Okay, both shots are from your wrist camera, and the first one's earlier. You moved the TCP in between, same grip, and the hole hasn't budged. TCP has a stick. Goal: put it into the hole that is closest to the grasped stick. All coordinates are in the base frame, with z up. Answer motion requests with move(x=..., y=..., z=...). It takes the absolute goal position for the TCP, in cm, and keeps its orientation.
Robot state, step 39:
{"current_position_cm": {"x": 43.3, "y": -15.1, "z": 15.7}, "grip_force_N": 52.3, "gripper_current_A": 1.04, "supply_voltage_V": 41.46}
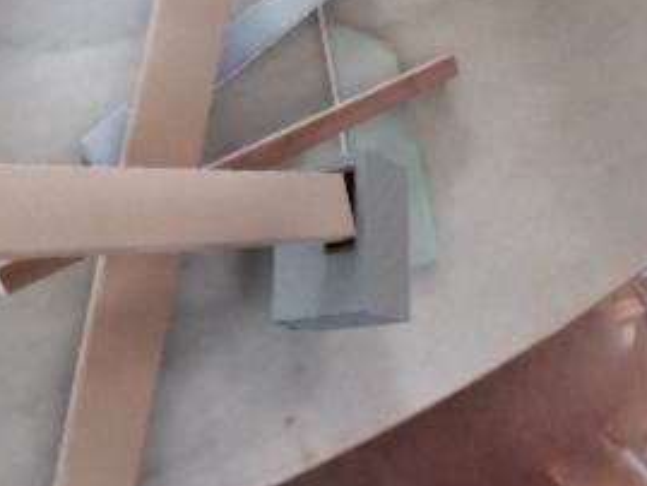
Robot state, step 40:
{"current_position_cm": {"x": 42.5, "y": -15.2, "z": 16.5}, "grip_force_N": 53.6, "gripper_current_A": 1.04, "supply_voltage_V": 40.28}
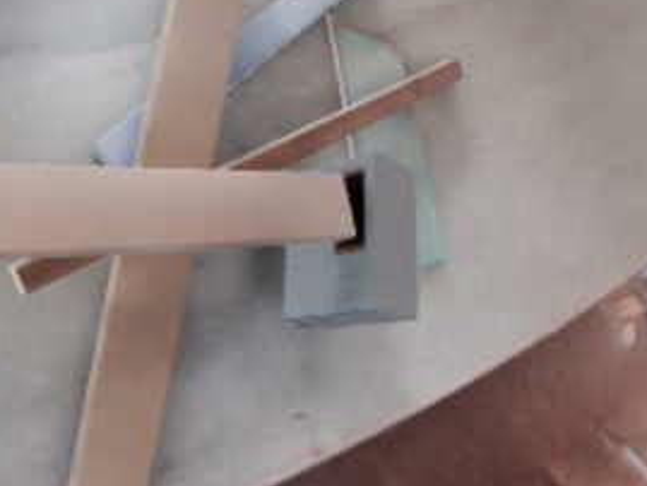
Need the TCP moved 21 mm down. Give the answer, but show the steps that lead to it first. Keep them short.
Now at {"x": 42.5, "y": -15.2, "z": 16.5}
Move by {"x": 0.0, "y": 0.0, "z": -2.1}
x: 42.5 + 0.0 = 42.5
y: -15.2 + 0.0 = -15.2
z: 16.5 - 2.1 = 14.4
So: move(x=42.5, y=-15.2, z=14.4)
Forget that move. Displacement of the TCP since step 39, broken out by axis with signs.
{"x": -0.8, "y": -0.1, "z": 0.8}
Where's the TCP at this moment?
{"x": 42.5, "y": -15.2, "z": 16.5}
